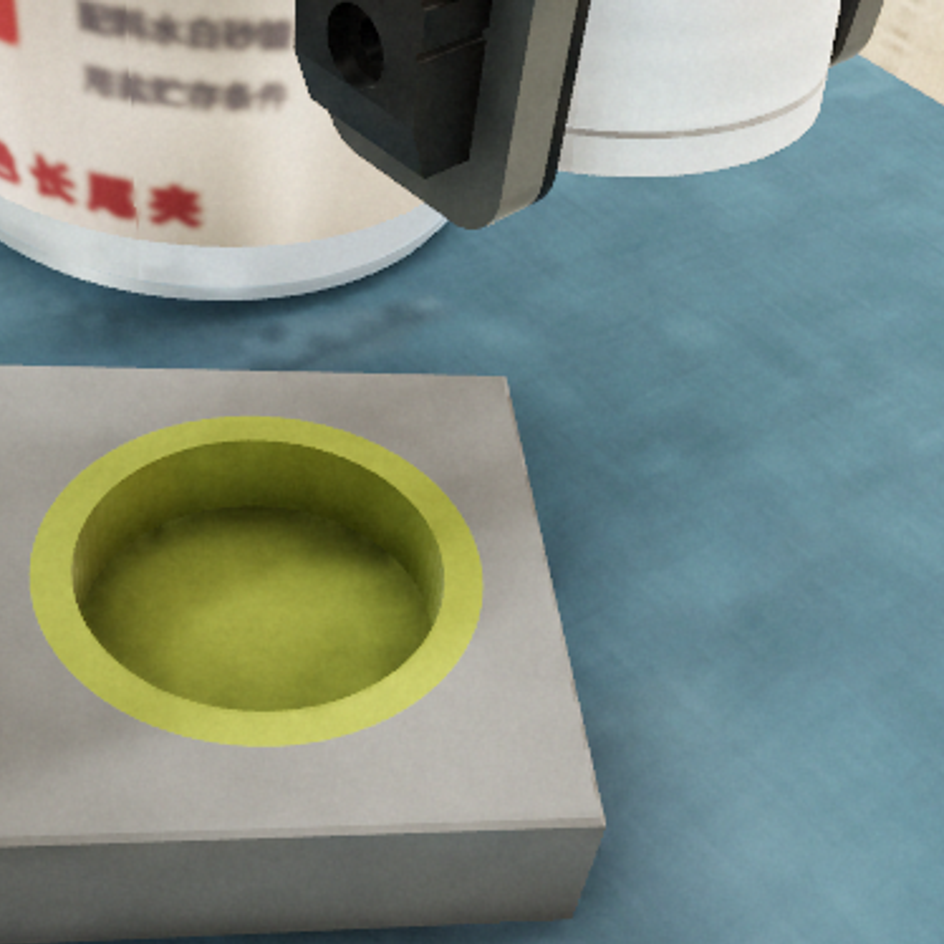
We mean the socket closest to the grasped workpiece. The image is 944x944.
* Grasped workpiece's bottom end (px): (603, 79)
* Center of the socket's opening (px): (261, 564)
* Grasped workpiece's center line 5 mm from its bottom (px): (609, 26)
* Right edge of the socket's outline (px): (444, 590)
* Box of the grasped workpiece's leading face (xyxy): [390, 0, 820, 177]
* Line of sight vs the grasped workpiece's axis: 68 deg
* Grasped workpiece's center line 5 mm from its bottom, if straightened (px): (614, 29)
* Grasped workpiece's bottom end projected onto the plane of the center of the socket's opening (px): (514, 486)
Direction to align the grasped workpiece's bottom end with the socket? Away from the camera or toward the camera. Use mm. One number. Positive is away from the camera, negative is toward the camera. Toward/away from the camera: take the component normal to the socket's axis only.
-19
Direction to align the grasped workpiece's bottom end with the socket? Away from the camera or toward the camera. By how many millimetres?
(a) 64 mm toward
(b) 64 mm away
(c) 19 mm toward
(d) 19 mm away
c
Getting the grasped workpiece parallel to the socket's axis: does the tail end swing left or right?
Right
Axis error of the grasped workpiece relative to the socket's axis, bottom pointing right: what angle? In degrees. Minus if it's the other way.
6
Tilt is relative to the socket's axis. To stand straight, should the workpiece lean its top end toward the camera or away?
toward
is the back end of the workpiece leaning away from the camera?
yes
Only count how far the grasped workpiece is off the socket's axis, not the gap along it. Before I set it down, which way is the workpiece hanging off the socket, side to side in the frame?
Right
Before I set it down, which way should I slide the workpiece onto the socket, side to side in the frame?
Left
